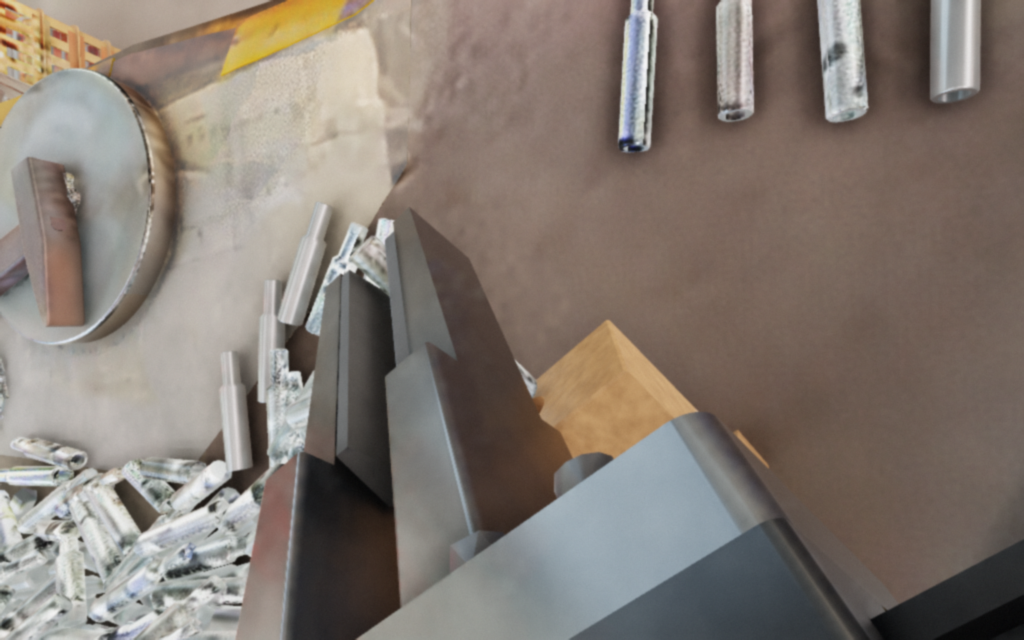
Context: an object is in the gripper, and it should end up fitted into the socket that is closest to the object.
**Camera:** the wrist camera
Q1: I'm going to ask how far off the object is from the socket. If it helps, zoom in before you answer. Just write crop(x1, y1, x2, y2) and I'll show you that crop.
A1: crop(460, 340, 590, 470)
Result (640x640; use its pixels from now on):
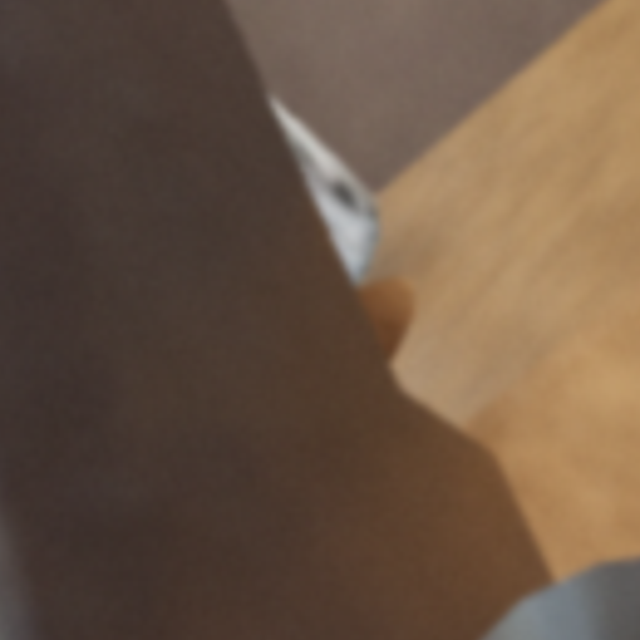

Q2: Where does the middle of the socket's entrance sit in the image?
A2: [323, 374]

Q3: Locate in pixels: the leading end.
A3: [304, 284]

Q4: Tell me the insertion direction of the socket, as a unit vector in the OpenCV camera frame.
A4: [0.70, 0.68, 0.21]

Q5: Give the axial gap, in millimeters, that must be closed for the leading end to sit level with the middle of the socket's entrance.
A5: 1.2 mm

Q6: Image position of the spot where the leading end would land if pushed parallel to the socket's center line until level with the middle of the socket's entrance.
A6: [324, 302]

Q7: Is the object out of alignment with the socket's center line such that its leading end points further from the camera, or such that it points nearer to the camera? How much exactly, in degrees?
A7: further, 6°

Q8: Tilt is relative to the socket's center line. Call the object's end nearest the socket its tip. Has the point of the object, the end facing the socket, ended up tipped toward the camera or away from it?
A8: Away from it

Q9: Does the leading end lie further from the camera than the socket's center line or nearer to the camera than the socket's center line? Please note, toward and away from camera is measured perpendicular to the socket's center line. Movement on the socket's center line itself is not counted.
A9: further

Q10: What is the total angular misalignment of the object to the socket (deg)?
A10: 6°
